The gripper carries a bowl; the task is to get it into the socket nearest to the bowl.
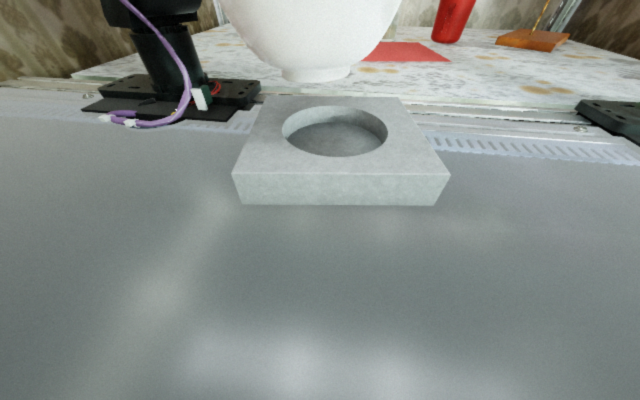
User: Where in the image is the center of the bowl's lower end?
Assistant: [315, 74]
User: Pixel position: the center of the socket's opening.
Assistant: [334, 127]
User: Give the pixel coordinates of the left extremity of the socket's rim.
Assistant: [282, 125]
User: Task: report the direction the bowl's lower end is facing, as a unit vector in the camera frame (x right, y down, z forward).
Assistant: [0.04, 0.74, 0.67]
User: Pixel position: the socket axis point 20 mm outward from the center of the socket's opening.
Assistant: [336, 102]
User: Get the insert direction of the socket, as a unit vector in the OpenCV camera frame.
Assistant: [-0.01, 0.70, 0.72]
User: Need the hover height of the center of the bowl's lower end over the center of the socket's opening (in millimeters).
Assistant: 35.5 mm
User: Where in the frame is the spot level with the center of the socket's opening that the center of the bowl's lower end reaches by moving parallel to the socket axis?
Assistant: [315, 120]
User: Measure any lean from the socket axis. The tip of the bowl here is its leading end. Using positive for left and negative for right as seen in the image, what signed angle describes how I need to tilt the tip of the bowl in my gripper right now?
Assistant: 3°
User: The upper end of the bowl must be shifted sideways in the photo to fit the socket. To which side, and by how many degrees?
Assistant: Right, 3°
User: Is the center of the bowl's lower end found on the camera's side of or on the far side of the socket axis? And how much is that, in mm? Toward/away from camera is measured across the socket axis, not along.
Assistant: Far side, 11.6 mm
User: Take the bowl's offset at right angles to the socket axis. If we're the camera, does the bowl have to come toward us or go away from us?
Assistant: toward us
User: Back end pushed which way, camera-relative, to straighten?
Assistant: Toward the camera.
